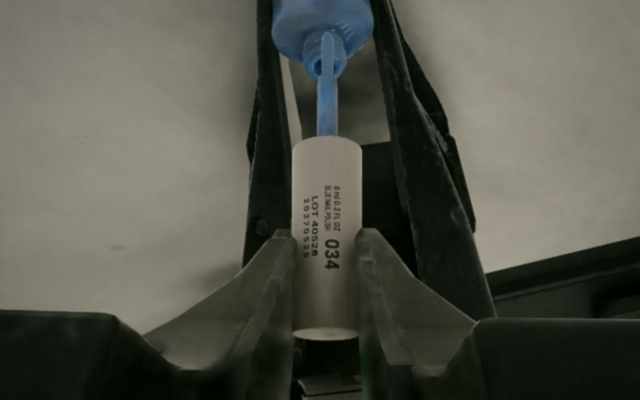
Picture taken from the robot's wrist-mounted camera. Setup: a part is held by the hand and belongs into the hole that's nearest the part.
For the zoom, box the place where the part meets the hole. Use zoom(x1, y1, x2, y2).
zoom(280, 0, 440, 160)
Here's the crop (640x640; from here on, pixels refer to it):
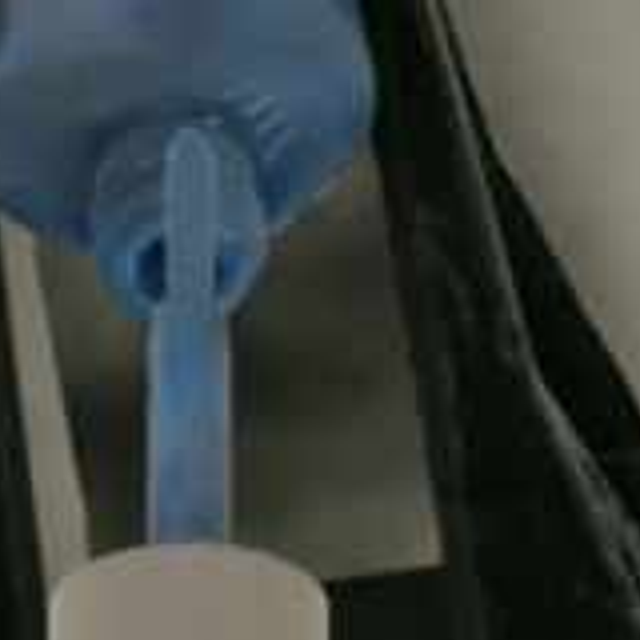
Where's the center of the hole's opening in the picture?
(180, 272)
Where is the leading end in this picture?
(190, 133)
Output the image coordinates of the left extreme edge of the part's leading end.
(169, 134)
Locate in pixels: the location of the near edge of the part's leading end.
(189, 120)
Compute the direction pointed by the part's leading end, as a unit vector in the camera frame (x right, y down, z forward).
[0.01, -0.93, 0.38]
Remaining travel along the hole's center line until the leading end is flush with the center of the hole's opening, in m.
0.0091 m
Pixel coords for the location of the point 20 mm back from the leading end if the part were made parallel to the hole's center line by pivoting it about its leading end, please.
(208, 326)
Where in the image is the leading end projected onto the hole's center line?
(186, 352)
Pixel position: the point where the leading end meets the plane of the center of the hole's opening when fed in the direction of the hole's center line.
(183, 55)
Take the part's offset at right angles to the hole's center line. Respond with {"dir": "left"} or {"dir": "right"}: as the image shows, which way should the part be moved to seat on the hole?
{"dir": "left"}
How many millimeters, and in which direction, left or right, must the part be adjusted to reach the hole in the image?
1.5 mm, left
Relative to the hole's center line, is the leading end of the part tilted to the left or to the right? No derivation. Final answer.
Right
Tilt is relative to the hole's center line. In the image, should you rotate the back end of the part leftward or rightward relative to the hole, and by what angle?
Rightward, 4°
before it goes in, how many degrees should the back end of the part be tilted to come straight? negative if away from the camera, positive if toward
+19°
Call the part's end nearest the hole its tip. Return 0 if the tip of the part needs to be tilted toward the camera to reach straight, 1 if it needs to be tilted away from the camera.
1
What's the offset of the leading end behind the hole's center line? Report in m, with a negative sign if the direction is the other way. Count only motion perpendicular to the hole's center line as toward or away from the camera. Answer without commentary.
-0.0178
